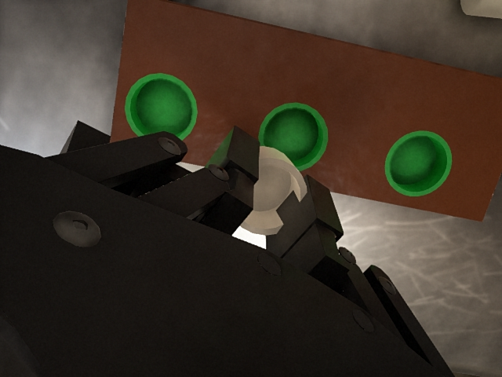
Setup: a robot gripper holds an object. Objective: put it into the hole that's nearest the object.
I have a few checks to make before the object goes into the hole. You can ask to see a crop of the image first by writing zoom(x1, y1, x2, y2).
zoom(130, 30, 370, 270)
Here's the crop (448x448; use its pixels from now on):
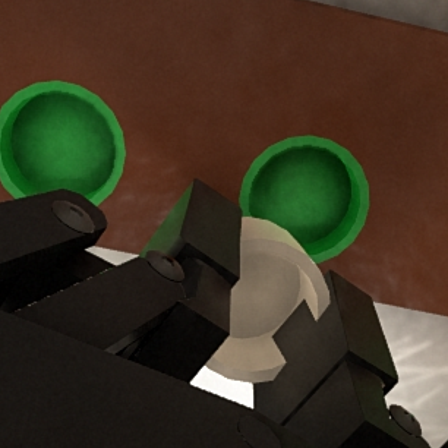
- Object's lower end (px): x=242, y=281
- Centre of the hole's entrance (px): x=304, y=201
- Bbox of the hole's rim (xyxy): [248, 144, 360, 256]
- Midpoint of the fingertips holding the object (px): x=247, y=291
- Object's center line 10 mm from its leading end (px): x=251, y=302
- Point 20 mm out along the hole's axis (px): x=320, y=226
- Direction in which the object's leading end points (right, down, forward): [-0.10, -0.29, 0.95]
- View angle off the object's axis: 17.4°

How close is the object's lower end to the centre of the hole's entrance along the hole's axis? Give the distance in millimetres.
Unclear when looking along the axis: probably 18 to 34 mm. A side view would settle it.
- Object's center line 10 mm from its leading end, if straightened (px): x=246, y=303
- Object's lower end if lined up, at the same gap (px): x=331, y=241
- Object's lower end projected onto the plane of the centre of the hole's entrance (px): x=234, y=233

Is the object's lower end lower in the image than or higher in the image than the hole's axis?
Lower

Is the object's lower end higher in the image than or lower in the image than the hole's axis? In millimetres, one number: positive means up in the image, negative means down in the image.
-5.6

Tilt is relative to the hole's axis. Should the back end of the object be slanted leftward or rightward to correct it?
It should be slanted leftward.

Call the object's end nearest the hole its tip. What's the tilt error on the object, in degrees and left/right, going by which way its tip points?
3.8° left
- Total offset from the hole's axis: 13.4 mm
